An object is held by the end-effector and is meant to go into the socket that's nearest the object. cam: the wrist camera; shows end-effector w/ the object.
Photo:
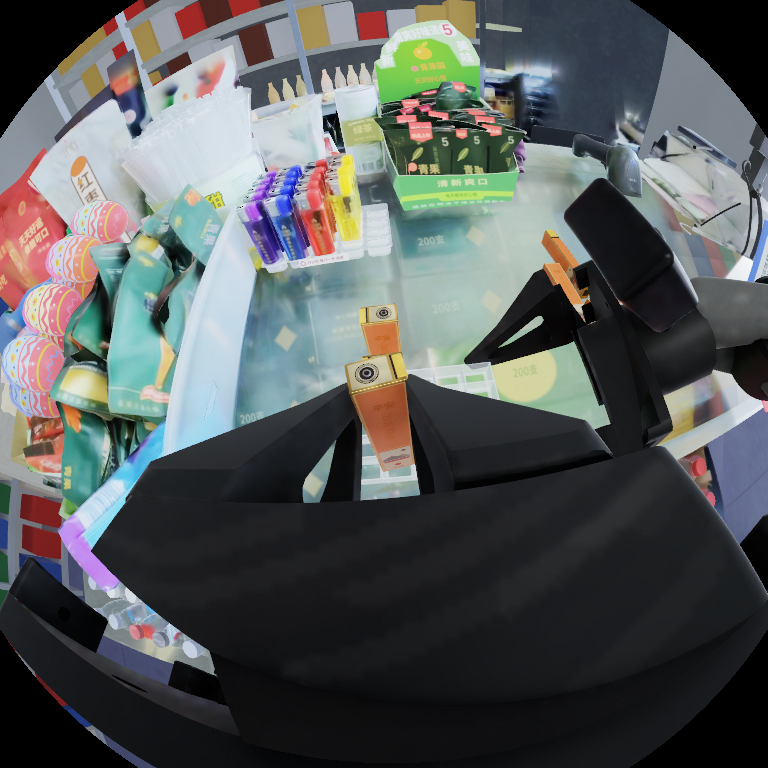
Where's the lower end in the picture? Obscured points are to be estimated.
x=396, y=458
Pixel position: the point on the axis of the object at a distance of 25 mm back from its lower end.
x=392, y=441
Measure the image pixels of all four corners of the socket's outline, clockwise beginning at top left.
x=381, y=456, x=413, y=453, x=415, y=475, x=383, y=477
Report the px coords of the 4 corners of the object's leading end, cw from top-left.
x=378, y=453, x=410, y=444, x=415, y=464, x=382, y=472
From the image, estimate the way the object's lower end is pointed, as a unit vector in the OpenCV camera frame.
[0.12, 0.53, 0.84]
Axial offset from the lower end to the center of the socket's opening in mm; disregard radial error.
Hard to tell from nearly end-on: probably 8 to 28 mm. A side view would help.
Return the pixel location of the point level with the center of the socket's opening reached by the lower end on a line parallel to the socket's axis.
x=398, y=466
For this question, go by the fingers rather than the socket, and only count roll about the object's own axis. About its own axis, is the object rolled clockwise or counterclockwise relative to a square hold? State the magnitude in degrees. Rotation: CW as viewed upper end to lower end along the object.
9 deg counterclockwise
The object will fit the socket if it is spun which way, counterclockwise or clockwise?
clockwise
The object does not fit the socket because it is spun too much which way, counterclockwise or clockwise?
counterclockwise
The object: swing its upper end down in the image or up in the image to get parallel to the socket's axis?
Down
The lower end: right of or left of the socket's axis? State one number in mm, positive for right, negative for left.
0.3
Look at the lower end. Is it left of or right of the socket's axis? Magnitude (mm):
0.3 mm right
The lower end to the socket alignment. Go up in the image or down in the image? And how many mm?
0.5 mm up
